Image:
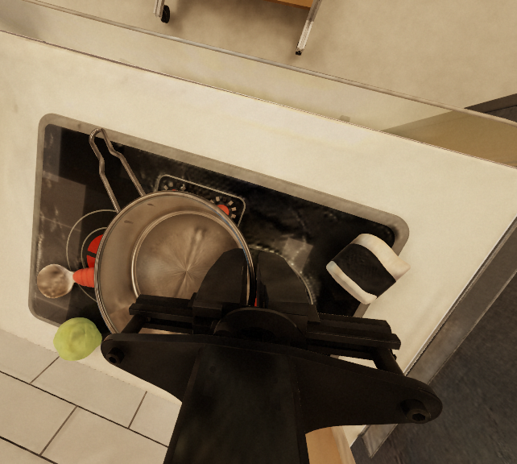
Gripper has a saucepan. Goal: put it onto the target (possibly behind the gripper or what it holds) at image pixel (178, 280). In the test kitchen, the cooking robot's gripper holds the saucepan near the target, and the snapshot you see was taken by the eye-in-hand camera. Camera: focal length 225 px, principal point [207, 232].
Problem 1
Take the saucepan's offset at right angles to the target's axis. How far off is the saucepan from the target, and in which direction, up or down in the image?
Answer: 20.0 mm up
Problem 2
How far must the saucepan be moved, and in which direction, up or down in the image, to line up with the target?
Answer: 20.0 mm down
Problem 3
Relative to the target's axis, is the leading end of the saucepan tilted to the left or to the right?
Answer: right
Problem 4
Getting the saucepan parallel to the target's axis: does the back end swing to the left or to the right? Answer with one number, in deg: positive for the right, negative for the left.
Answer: +5
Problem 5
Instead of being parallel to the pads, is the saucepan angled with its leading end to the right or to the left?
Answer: right
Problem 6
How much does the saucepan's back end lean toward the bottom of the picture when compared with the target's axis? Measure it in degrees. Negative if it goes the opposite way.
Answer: -15
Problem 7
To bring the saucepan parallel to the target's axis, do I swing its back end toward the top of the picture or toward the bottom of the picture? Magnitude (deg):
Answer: down, 15°
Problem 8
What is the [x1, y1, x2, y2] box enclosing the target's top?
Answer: [32, 119, 403, 420]
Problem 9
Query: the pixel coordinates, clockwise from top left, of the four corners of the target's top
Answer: [45, 119], [403, 228], [294, 420], [32, 313]
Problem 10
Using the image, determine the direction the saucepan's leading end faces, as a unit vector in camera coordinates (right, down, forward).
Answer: [0.27, 0.02, 0.96]
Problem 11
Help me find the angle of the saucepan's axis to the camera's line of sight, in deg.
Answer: 23°
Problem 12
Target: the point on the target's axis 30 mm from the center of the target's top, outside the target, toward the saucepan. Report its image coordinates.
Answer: [164, 299]
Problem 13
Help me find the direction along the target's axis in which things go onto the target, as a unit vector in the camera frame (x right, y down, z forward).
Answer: [0.19, -0.24, 0.95]
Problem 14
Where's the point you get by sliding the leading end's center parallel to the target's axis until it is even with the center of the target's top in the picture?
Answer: [195, 258]
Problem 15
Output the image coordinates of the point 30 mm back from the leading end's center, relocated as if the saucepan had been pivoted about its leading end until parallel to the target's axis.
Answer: [172, 292]
